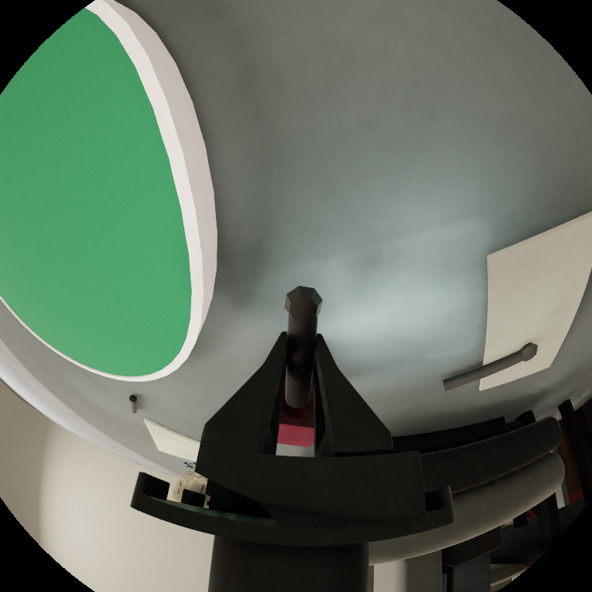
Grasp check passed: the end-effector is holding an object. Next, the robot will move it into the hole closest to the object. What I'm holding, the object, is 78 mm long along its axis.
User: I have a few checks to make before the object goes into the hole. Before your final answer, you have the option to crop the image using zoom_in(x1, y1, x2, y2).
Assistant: zoom_in(230, 310, 380, 460)
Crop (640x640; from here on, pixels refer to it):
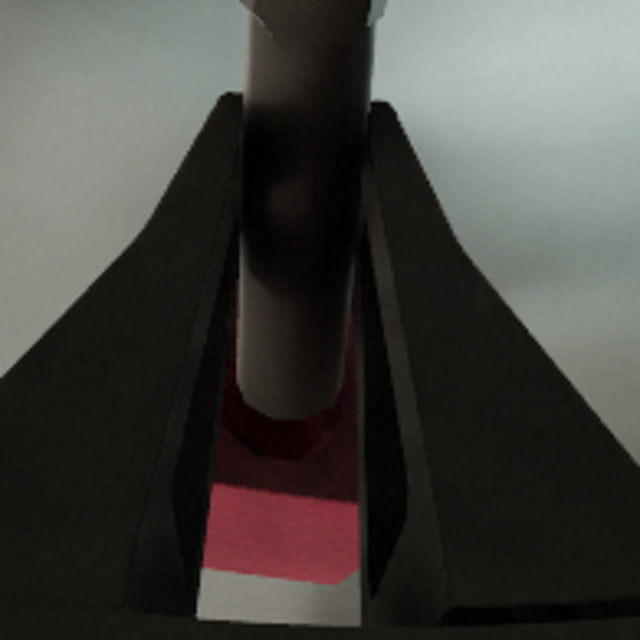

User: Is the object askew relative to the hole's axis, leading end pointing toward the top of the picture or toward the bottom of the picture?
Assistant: down

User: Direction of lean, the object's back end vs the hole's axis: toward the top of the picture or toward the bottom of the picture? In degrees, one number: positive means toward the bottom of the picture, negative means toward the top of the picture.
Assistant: -20

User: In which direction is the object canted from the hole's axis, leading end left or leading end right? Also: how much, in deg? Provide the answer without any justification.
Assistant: right, 12 degrees

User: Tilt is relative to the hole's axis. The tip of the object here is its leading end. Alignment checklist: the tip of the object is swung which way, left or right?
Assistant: right
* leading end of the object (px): (289, 383)
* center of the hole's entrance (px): (280, 402)
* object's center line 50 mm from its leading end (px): (310, 105)
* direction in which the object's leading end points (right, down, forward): [-0.05, 0.93, 0.37]
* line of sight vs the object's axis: 44 degrees
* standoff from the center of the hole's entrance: 8.4 mm
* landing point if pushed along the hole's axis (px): (274, 404)
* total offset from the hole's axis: 1.0 mm
